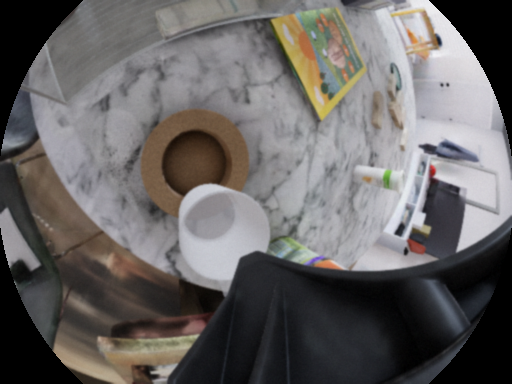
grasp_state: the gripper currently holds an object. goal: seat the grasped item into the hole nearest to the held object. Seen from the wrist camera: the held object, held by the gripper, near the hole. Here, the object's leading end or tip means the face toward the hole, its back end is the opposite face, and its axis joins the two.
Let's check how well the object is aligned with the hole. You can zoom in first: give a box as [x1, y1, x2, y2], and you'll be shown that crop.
[70, 50, 330, 310]
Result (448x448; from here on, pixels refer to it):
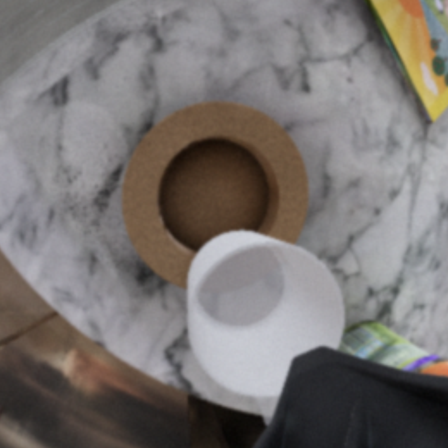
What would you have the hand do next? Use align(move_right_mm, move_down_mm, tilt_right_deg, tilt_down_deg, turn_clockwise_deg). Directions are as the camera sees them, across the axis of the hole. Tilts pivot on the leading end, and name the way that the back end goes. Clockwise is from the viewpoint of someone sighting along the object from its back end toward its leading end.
align(-5.0, -34.9, 5, 7, 0)
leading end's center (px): (240, 283)
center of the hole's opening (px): (220, 199)
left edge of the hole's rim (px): (157, 206)
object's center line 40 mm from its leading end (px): (263, 316)
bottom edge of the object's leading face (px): (246, 331)
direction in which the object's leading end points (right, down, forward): [-0.41, -0.13, 0.90]
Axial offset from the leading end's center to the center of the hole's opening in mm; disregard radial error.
Can't tell exactly when looking along the axis: roughly 0 to 5 mm. A look from the side would settle it.
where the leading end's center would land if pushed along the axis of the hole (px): (238, 280)
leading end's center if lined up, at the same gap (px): (222, 200)
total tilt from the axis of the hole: 8°
